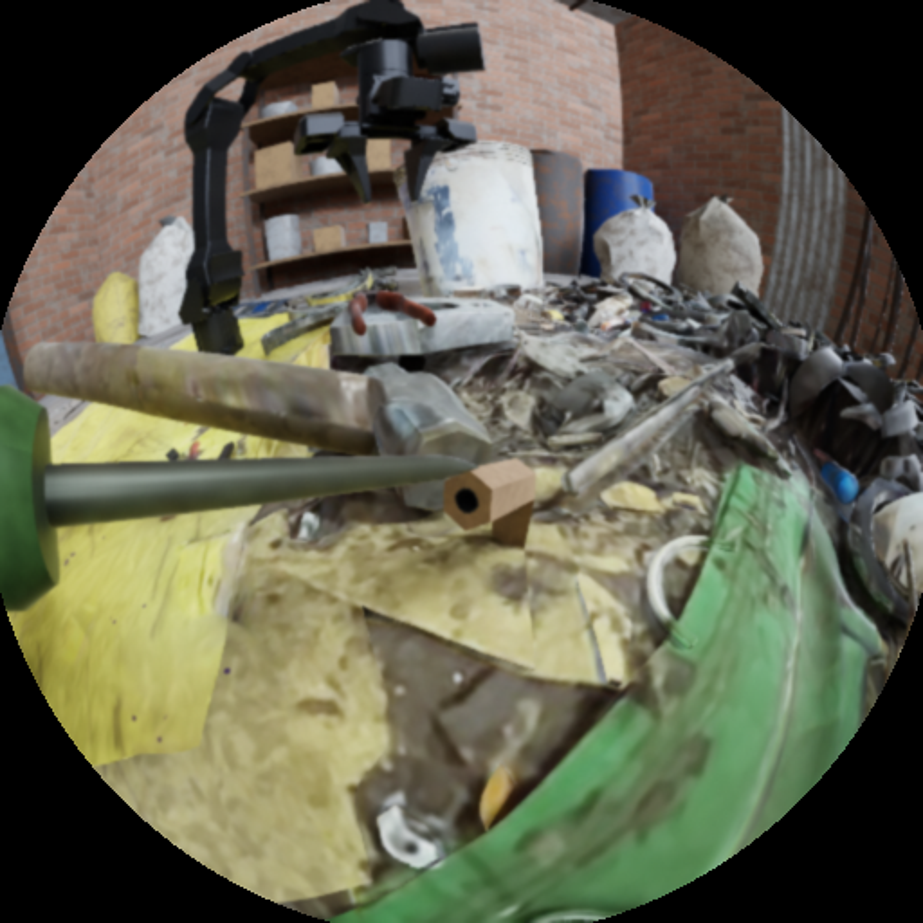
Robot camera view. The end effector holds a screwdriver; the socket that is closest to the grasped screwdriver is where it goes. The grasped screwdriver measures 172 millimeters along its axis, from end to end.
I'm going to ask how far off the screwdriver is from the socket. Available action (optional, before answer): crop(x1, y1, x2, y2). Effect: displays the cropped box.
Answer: crop(340, 380, 540, 580)
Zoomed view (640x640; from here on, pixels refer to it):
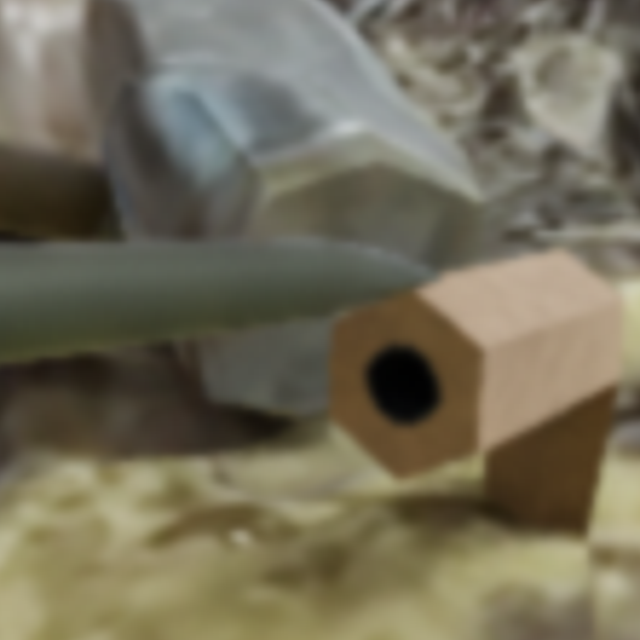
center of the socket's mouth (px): [402, 385]
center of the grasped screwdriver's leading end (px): [415, 271]
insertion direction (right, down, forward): [0.55, -0.09, 0.83]
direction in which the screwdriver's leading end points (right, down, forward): [0.45, -0.02, 0.89]
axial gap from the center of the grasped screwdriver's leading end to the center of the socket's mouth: 6.1 mm
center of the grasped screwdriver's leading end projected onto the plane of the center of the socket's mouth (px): [459, 262]
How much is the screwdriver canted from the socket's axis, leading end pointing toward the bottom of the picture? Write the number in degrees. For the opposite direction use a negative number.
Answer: +2
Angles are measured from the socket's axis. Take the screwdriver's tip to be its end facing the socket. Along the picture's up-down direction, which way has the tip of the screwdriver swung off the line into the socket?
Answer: Downward
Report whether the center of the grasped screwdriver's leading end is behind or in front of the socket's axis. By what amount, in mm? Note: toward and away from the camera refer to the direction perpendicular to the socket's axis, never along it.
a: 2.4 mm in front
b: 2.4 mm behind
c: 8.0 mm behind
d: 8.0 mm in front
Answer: d
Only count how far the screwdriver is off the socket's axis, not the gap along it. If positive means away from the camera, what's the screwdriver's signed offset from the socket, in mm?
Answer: -8.0 mm
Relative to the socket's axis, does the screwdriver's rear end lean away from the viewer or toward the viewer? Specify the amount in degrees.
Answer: toward, 8°
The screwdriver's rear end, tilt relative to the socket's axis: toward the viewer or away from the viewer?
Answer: toward
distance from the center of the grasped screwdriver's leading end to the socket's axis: 11.3 mm
